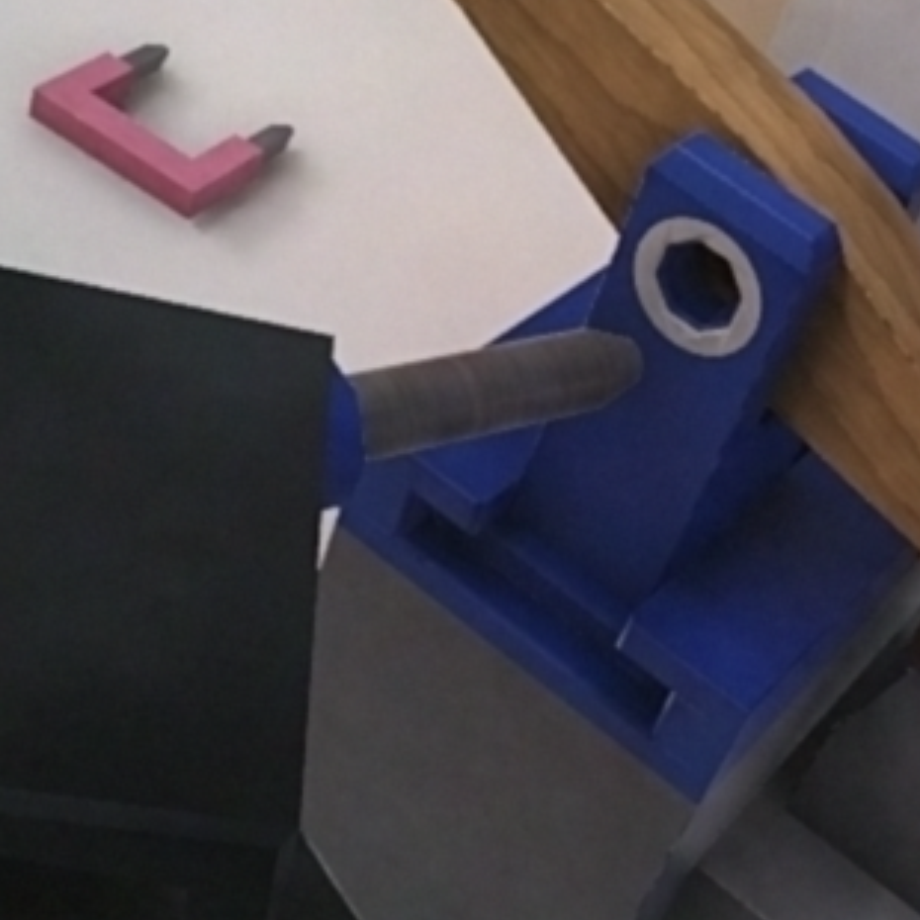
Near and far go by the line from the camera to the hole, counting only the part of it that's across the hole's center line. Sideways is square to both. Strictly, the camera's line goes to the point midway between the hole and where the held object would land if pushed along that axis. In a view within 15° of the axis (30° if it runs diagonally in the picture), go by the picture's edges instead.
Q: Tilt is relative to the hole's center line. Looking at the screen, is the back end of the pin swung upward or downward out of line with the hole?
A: upward
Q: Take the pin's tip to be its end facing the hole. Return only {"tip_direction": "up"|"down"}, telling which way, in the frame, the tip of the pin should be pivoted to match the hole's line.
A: {"tip_direction": "up"}
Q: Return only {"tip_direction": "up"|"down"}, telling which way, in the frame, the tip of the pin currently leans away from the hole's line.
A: {"tip_direction": "down"}
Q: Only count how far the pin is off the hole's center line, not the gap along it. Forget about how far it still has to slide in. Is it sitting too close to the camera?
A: No
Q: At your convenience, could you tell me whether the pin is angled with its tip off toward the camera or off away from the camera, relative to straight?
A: Toward
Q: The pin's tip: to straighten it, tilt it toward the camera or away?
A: Away, by 8°.
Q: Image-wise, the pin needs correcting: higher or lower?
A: Higher
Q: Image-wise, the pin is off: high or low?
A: Low
